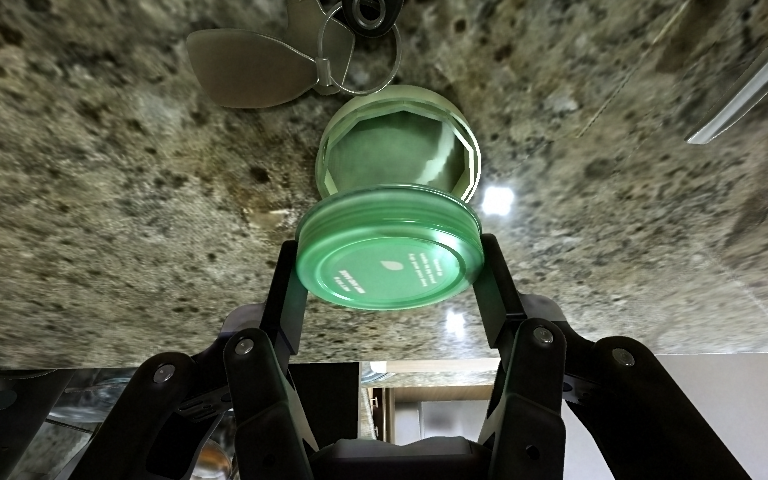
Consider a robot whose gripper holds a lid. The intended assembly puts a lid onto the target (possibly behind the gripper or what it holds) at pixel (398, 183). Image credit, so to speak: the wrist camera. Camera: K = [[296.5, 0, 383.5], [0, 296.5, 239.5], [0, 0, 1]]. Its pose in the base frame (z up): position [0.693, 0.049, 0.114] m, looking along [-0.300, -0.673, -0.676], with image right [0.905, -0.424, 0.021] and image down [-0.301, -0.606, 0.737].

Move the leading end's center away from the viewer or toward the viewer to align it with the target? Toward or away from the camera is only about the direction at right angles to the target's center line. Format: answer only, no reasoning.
Toward
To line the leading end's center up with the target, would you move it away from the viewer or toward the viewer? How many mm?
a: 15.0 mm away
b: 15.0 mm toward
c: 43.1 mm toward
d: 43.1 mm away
b
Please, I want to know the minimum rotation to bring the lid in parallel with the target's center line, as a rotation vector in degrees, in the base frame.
[-8, 3, 0]
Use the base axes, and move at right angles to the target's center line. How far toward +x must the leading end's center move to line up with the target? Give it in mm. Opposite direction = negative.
10.5
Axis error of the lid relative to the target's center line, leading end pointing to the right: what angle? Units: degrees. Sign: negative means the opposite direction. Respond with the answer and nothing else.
-0.1
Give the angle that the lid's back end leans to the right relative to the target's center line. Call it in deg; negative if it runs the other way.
0.1
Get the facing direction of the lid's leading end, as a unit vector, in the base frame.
[0.05, 0.14, -0.99]
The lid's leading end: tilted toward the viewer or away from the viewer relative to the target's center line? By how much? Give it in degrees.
8.8 degrees toward
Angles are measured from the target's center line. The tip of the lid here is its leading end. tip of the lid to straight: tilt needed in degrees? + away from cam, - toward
+8.8°
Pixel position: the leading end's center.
(388, 245)
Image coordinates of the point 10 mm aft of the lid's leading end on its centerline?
(389, 267)
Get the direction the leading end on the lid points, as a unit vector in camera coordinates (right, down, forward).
[-0.03, -0.83, 0.56]
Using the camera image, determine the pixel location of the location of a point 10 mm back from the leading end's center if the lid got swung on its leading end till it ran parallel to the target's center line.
(389, 265)
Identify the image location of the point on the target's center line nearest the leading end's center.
(401, 217)
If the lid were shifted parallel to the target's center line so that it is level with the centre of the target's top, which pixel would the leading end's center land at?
(387, 211)
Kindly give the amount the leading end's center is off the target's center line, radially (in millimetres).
15.9
